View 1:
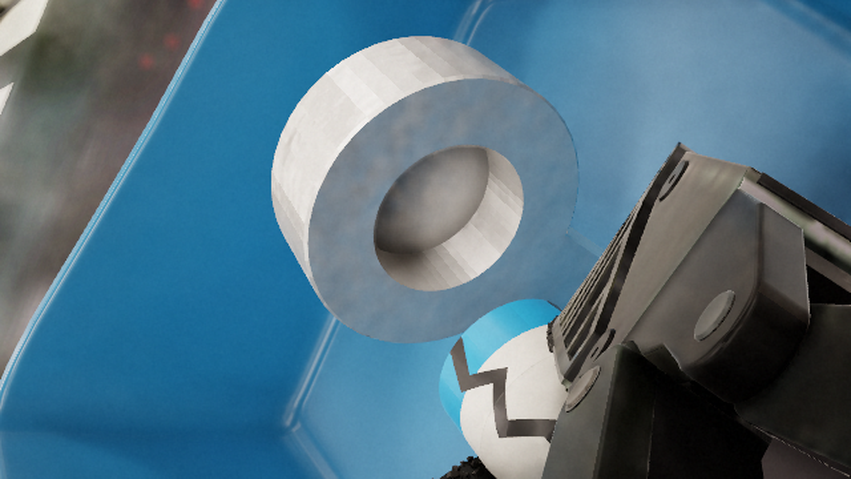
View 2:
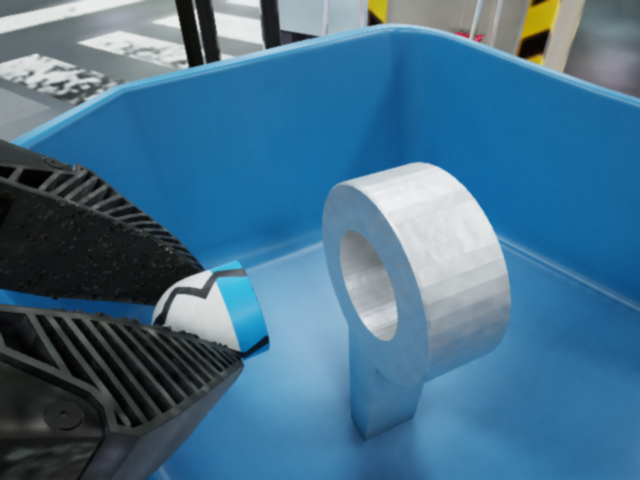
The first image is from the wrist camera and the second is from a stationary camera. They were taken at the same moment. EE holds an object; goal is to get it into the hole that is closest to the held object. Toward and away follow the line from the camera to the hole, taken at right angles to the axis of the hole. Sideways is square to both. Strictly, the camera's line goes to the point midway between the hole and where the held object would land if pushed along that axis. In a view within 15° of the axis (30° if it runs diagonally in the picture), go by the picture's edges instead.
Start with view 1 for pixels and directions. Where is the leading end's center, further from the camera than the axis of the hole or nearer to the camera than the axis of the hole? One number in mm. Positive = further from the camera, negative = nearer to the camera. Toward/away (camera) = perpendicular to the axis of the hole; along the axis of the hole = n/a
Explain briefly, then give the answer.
View 1: leading end at (507, 364), hole at (450, 220)
View 2: leading end at (251, 305), hole at (365, 285)
Let g be the gap along the axis, d the offset away from view 1's camera, and s the offset to the right in view 1
s ≈ -9.1 mm
In view 1 it looks 25.1 mm out along the axis: 0.63 g + 0.77 d + 0.03 s = 25.1
In view 2 it looks 32.3 mm out along the axis: 0.93 g + 0.35 d - 0.13 s = 32.3
Solving: g = 30.4 mm, d = 8.1 mm
=> 8.1

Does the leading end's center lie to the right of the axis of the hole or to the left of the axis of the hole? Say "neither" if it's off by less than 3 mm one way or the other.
left
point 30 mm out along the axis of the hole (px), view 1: (526, 304)
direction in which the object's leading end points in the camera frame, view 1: [-0.43, -0.47, 0.77]
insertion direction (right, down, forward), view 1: [-0.40, -0.49, 0.77]
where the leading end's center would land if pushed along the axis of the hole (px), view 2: (347, 272)
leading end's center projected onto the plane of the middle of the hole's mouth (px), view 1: (435, 273)

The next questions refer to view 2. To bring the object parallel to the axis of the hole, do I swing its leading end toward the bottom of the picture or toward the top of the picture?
down
